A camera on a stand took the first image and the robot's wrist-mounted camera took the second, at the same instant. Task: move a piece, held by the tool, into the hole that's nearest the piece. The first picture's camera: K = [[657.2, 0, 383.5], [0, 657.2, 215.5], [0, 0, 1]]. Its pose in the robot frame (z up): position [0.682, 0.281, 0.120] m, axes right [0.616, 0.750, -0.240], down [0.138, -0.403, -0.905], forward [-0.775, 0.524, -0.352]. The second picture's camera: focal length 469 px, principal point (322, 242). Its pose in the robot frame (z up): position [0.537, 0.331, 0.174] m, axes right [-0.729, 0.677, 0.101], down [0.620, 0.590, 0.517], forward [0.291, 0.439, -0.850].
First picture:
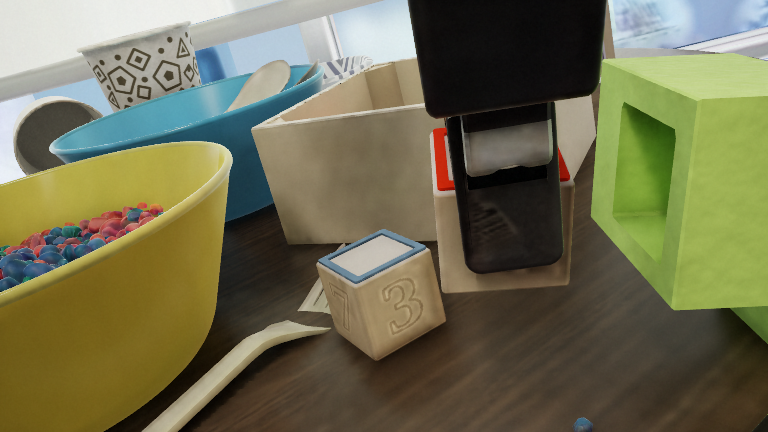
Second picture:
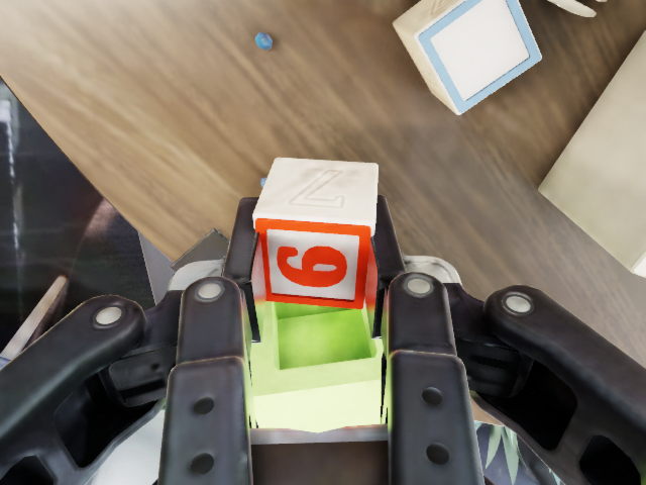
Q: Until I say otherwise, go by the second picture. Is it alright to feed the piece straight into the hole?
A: No. Tilt the piece's tail end 4 degrees to the left and 4 degrees toward the viewer, pivoting on its leading end. Roll it 13 degrees anticlockwise, as seen from its tail end. Shift the piece 0.9 mm to the left and 4.8 mm toward the viewer. Then push it straight in.
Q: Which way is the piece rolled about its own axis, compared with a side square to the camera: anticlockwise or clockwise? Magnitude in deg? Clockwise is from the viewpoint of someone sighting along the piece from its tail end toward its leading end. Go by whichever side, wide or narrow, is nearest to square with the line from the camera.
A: 7 degrees clockwise
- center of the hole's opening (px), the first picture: (640, 178)
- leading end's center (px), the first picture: (559, 200)
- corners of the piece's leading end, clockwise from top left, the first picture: (550, 116), (576, 178), (570, 288), (547, 216)
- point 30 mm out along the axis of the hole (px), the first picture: (514, 184)
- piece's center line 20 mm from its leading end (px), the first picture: (477, 206)
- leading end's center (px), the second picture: (318, 271)
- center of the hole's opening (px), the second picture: (321, 321)
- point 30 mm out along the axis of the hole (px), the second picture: (314, 256)
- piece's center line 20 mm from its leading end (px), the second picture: (318, 218)
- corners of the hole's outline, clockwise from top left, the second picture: (271, 291), (360, 280), (378, 356), (274, 370)
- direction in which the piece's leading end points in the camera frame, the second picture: [0.00, 0.78, 0.63]
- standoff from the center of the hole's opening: 18.7 mm
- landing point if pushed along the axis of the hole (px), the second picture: (322, 310)
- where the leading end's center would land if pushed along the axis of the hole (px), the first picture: (636, 196)
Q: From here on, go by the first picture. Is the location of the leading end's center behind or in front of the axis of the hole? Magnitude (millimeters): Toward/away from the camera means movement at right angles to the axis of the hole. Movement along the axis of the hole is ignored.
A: 2.6 mm behind
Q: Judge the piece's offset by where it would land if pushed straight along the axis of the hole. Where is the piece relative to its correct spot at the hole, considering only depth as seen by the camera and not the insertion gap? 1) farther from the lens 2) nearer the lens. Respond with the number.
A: 1
